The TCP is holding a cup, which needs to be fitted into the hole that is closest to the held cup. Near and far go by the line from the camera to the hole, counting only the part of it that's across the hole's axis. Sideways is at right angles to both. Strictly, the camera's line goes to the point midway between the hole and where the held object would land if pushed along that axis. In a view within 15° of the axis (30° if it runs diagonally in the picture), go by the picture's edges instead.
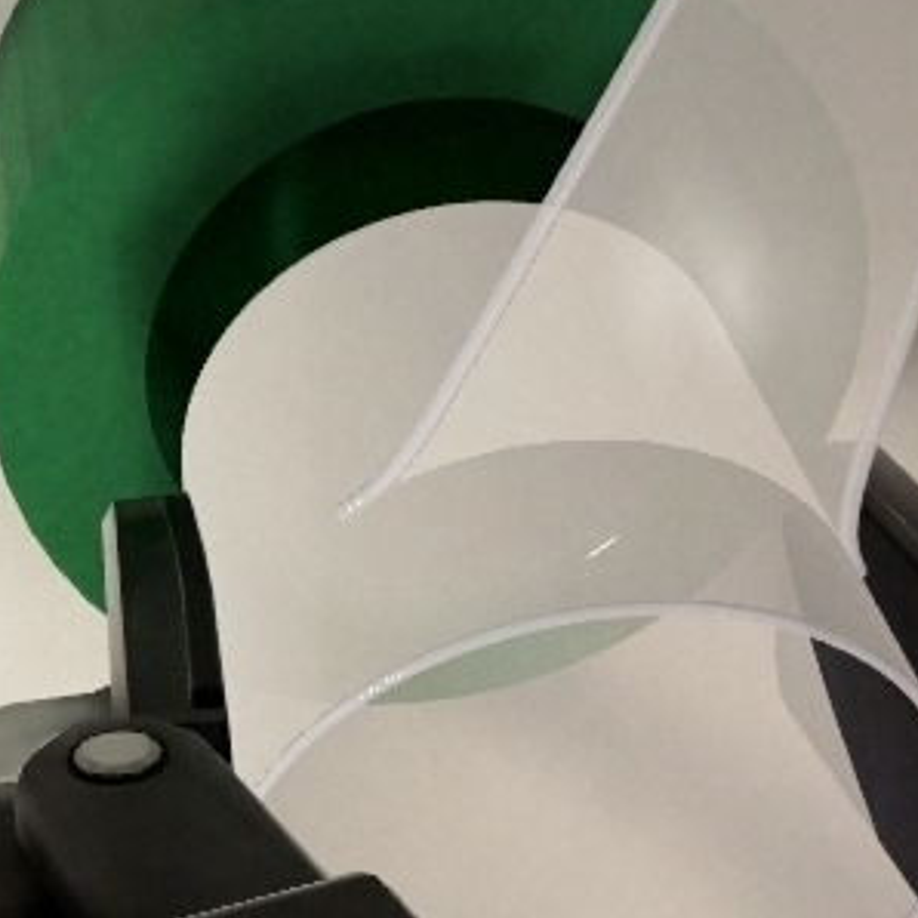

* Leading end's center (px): (449, 416)
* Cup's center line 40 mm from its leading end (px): (560, 785)
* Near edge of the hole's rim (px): (334, 123)
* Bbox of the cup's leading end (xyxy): [185, 192, 714, 609]
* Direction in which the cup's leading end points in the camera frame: [-0.05, -0.63, 0.77]
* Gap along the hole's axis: 5.2 mm
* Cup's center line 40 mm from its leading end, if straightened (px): (575, 734)
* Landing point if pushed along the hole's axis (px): (436, 384)

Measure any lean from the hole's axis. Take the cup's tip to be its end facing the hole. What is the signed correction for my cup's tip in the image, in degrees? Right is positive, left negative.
-3°

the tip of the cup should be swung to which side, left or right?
left

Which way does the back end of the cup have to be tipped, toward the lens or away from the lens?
Toward the lens

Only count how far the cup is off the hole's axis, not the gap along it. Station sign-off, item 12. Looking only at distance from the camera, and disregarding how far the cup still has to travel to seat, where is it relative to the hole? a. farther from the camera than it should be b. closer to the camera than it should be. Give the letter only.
a
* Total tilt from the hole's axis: 7°
